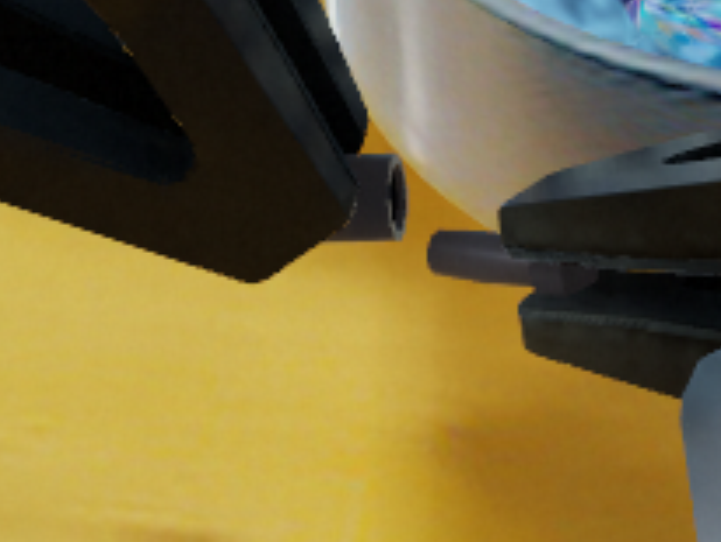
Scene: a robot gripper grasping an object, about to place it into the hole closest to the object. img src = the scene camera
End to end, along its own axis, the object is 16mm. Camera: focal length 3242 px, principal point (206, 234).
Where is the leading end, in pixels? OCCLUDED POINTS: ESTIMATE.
(440, 252)
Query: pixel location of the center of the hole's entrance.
(397, 197)
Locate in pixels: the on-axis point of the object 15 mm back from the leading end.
(571, 266)
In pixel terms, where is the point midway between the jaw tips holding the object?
(532, 265)
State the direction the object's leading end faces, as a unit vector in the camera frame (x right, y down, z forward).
[-0.77, -0.08, 0.63]
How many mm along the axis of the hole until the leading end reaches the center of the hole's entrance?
3.5 mm
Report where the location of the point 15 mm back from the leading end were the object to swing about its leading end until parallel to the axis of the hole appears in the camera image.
(594, 248)
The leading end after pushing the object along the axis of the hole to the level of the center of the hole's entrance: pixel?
(405, 253)
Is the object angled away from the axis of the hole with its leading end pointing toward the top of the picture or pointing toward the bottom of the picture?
up
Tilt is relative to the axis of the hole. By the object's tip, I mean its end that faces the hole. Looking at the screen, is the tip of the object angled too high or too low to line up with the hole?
Too high
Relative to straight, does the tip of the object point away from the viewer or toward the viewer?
away
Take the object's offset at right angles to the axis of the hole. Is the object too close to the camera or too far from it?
Too far
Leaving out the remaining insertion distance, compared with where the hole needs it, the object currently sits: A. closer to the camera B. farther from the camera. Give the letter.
B
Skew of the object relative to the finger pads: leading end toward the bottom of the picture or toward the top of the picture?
up
